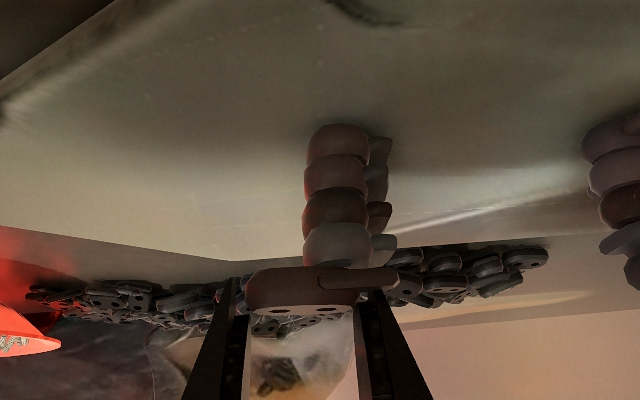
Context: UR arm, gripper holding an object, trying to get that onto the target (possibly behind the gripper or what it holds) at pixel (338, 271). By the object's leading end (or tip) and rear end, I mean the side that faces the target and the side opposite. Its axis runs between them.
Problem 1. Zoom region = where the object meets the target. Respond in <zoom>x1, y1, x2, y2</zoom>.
<zoom>180, 130, 450, 400</zoom>
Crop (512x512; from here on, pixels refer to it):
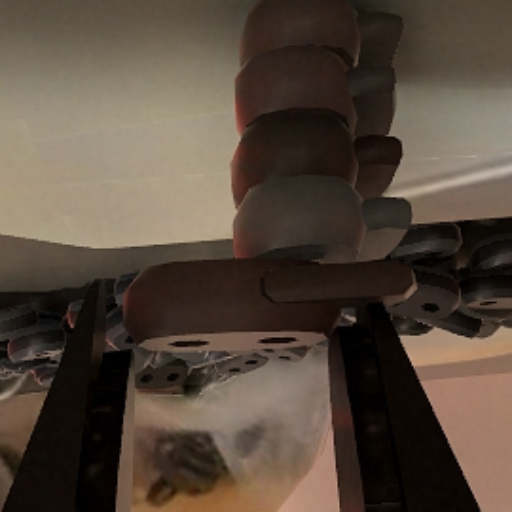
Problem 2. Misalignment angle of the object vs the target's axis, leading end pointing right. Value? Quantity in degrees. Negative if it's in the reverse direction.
1
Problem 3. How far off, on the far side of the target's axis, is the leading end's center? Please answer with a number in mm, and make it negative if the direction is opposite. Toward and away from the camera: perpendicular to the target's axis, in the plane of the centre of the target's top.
-3
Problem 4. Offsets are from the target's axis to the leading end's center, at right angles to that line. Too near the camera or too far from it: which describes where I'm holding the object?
Too near the camera.
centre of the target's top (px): x=300, y=267
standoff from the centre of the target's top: 1 mm
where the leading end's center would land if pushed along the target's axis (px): x=231, y=265
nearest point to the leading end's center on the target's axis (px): x=300, y=273
